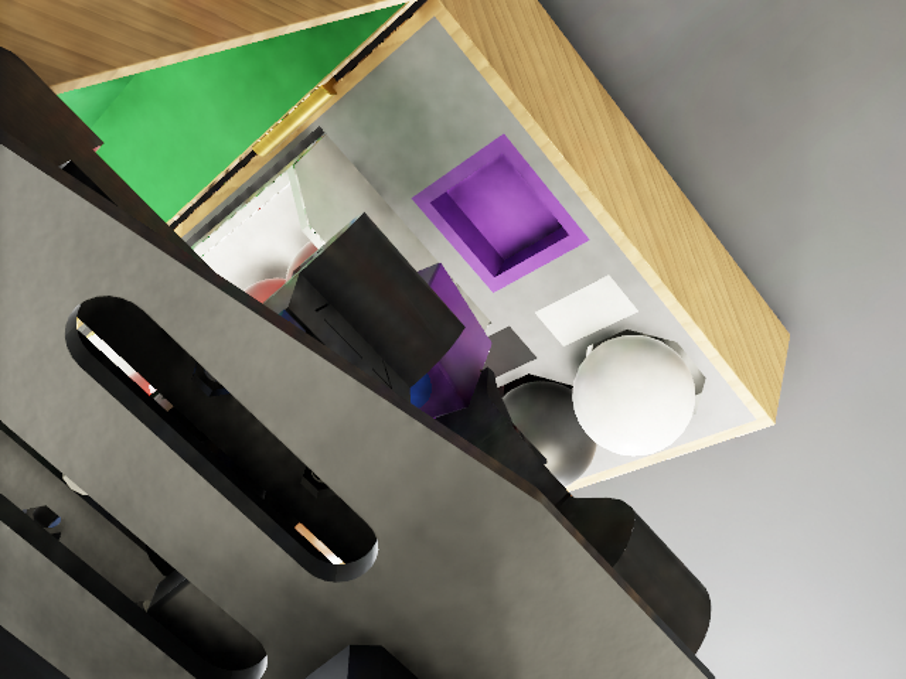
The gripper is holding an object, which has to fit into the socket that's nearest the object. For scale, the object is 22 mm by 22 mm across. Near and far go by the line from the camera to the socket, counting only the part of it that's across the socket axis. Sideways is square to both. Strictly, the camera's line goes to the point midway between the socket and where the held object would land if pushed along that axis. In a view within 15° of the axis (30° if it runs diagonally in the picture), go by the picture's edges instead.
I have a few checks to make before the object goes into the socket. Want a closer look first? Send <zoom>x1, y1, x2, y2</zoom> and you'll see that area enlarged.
<zoom>300, 120, 650, 470</zoom>
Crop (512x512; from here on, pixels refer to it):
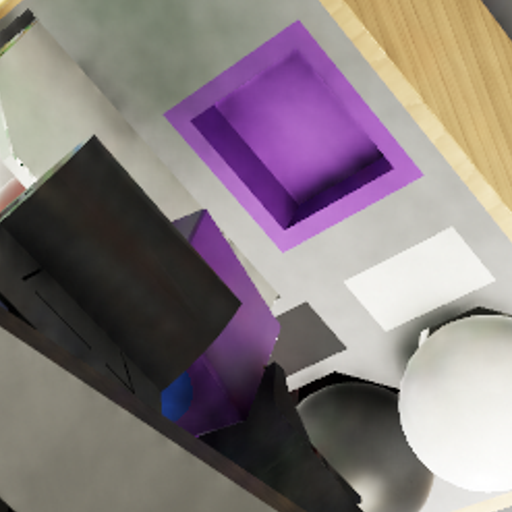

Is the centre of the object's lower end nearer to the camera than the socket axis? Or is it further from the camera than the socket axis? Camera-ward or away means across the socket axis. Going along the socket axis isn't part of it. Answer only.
further

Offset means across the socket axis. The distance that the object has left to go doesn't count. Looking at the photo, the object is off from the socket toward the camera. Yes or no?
No

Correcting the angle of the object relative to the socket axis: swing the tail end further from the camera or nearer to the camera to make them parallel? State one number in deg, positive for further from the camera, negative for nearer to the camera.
7.1

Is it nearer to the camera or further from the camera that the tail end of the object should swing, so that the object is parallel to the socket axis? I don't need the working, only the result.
further

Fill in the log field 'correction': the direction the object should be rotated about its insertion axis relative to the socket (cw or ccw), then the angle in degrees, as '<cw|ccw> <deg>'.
ccw 10.0

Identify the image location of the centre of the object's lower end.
[182, 291]

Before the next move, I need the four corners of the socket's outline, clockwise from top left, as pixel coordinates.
[189, 118], [298, 47], [395, 171], [283, 231]

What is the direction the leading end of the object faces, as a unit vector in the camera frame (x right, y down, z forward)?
[0.25, -0.57, 0.79]

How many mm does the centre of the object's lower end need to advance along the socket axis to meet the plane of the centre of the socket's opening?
38.1 mm

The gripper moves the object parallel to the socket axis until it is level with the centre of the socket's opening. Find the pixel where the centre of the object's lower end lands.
[271, 155]
